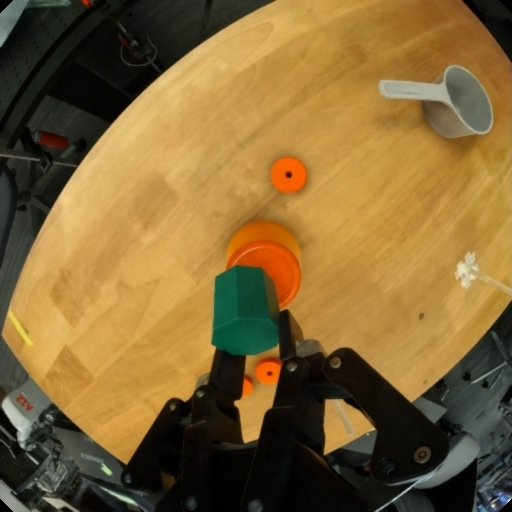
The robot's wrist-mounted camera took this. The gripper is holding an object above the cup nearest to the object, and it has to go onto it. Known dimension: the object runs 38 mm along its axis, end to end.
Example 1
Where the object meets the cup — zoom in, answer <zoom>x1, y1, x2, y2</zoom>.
<zoom>150, 210, 330, 390</zoom>
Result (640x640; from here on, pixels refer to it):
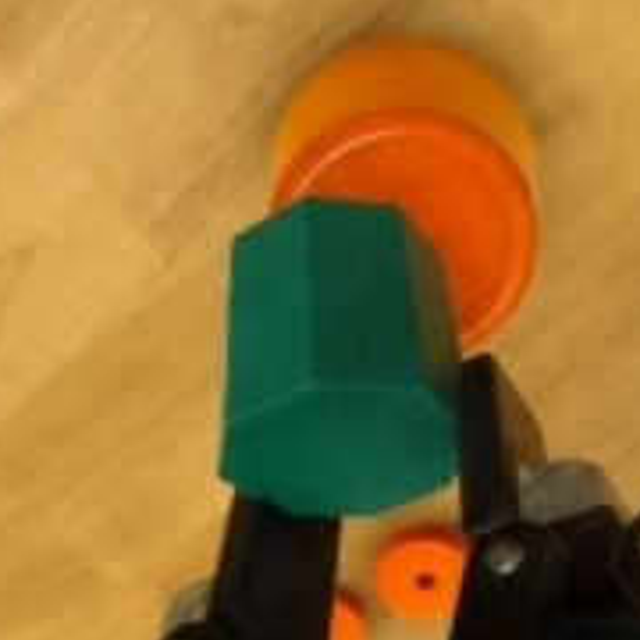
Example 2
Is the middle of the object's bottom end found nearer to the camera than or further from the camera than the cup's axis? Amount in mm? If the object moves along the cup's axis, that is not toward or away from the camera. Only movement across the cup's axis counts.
0.3 mm nearer
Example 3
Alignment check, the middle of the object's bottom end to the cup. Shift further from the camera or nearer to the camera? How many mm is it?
0.3 mm further
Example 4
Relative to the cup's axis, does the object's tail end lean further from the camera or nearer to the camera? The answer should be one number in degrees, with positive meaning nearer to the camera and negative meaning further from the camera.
-27
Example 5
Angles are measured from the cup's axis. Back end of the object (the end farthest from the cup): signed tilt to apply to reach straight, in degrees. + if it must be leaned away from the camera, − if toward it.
-27°
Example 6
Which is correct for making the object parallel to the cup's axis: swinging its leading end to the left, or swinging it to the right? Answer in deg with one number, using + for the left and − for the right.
-11
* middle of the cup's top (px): (402, 250)
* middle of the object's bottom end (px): (332, 276)
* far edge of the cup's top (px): (384, 366)
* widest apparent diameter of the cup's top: 254 px
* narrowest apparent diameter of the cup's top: 241 px
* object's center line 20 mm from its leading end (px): (338, 364)
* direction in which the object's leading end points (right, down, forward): [-0.09, -0.63, 0.77]
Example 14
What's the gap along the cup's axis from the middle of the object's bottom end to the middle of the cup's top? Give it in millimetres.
Unclear at this size: probably 19 to 38 mm. A closer look would settle it.
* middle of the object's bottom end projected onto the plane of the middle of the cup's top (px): (341, 240)
